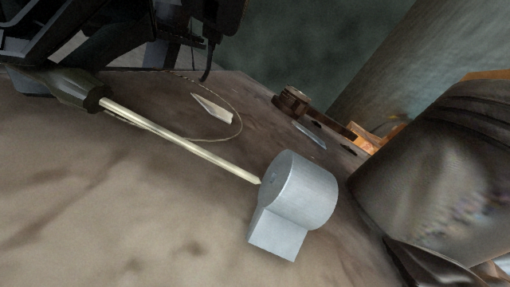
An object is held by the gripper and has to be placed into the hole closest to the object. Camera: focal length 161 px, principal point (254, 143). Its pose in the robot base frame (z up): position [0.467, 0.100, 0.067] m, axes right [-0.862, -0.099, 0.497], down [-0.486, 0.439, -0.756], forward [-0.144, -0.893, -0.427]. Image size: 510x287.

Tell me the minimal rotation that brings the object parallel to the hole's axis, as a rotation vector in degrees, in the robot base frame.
[0, 1, -1]
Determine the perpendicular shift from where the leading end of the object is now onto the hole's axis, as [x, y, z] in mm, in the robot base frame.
[0.0, -0.4, 6.6]
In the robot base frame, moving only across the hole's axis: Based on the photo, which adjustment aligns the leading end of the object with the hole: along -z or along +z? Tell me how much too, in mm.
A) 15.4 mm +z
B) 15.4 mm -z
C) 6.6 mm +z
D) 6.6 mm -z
C
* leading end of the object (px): (261, 183)
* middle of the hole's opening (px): (273, 176)
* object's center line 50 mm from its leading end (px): (167, 134)
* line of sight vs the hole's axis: 69.8 deg
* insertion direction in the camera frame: [0.86, 0.48, 0.16]
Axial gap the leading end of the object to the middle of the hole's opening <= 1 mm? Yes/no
no
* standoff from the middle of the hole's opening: 2.8 mm
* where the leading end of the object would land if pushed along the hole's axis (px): (266, 185)
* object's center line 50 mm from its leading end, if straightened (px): (168, 135)
